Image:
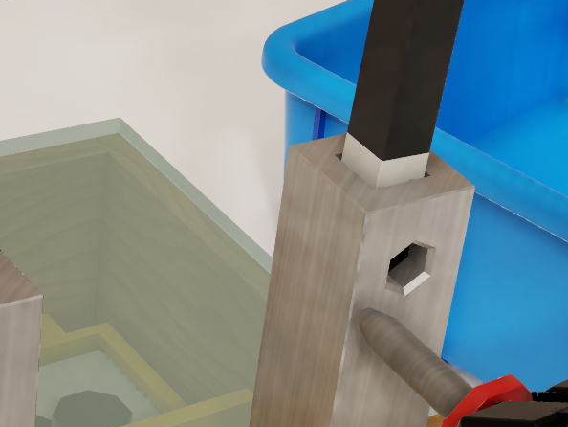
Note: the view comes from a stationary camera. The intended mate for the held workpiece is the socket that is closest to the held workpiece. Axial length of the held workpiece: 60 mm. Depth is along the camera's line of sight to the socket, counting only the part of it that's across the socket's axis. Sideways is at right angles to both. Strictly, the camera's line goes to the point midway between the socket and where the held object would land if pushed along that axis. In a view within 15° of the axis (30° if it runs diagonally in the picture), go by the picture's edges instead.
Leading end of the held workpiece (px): (364, 316)
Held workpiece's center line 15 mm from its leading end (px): (427, 374)
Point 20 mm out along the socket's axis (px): (494, 340)
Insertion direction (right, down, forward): [-0.65, -0.54, 0.53]
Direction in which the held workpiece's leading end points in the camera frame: [-0.66, -0.56, 0.49]
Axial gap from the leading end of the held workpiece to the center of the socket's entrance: 1 mm

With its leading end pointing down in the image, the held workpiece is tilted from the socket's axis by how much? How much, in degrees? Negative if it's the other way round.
0

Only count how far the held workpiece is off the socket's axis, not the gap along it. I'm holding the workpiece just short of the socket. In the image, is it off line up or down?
down

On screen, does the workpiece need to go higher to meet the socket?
Yes

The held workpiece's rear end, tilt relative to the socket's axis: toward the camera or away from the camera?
Away

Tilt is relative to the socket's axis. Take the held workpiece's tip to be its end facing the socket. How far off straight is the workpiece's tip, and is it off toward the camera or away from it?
3°, toward the camera

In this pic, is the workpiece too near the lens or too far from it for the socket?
Too near

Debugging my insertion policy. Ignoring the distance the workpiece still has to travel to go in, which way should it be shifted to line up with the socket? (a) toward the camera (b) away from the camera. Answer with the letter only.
b
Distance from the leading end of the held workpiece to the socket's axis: 10 mm
